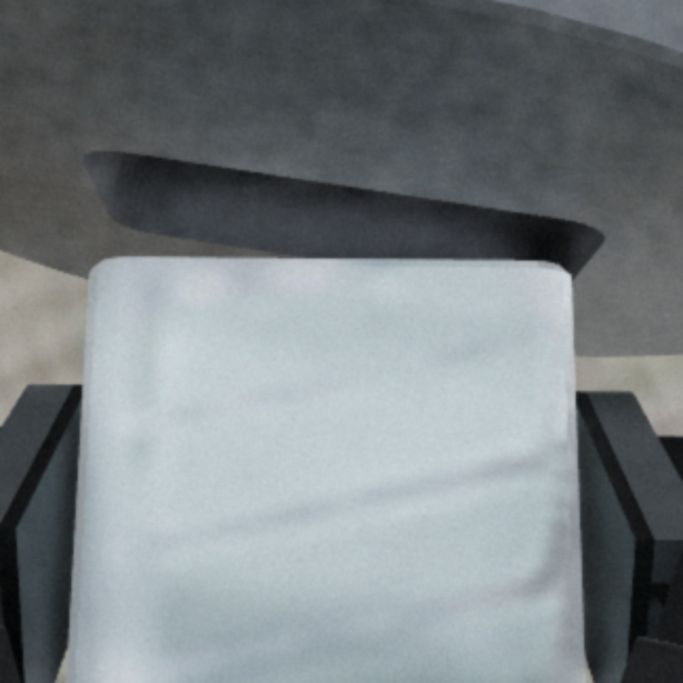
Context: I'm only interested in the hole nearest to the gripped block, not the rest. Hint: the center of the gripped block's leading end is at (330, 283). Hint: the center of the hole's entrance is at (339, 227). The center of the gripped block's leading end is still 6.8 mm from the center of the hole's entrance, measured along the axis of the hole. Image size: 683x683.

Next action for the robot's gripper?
Tilt the gripped block's back end 8° left, pivoting on its leading end. Then guide it straight in.
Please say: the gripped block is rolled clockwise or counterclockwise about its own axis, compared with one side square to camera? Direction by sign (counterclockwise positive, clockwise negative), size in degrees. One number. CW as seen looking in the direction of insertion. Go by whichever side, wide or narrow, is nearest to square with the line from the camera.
+1
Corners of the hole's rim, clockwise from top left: (74, 144), (616, 227), (559, 297), (114, 227)
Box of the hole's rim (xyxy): [74, 144, 616, 297]
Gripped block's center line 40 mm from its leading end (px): (326, 648)
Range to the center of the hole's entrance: 16.0 cm
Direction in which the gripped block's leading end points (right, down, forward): [0.02, -0.97, 0.26]
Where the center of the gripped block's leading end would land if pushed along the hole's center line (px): (339, 227)
